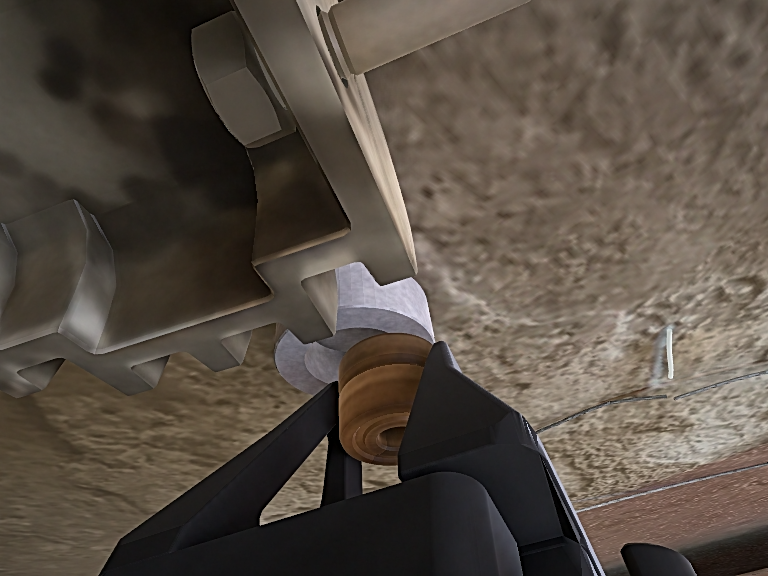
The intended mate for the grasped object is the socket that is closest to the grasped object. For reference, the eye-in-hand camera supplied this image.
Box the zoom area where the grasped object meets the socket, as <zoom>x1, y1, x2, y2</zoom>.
<zoom>250, 180, 520, 450</zoom>
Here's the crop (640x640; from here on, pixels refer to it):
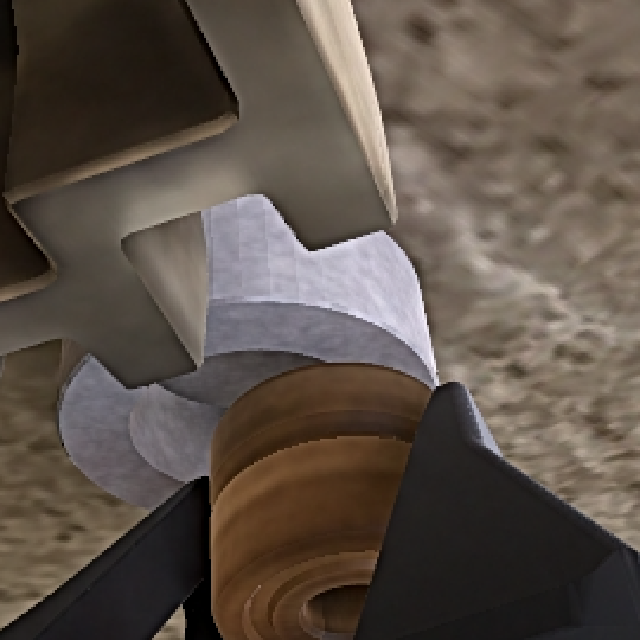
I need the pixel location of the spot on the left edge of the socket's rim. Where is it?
[130, 436]
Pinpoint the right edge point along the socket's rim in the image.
[371, 414]
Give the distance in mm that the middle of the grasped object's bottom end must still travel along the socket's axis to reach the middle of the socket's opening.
7.2 mm
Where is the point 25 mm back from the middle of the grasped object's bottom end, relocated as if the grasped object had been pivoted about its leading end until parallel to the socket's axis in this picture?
[352, 613]
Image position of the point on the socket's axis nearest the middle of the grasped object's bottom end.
[254, 468]
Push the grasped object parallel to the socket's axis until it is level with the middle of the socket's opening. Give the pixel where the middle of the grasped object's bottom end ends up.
[327, 396]
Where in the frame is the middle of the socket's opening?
[251, 425]
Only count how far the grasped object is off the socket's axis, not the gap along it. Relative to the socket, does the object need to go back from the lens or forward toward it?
Back from the lens, 5.3 mm.
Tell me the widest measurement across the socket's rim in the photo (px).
242 px
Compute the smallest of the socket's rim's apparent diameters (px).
139 px
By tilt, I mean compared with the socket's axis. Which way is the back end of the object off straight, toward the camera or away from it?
Toward the camera, by 5°.
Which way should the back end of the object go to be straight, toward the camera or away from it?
Away from the camera, by 5°.
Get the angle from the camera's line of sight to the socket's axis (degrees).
55 degrees
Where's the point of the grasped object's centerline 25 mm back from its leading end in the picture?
[351, 605]
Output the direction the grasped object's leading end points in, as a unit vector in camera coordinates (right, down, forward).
[-0.08, -0.67, 0.74]
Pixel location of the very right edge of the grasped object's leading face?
[453, 429]
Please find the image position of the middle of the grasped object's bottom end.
[332, 440]
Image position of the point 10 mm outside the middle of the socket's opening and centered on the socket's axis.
[255, 485]
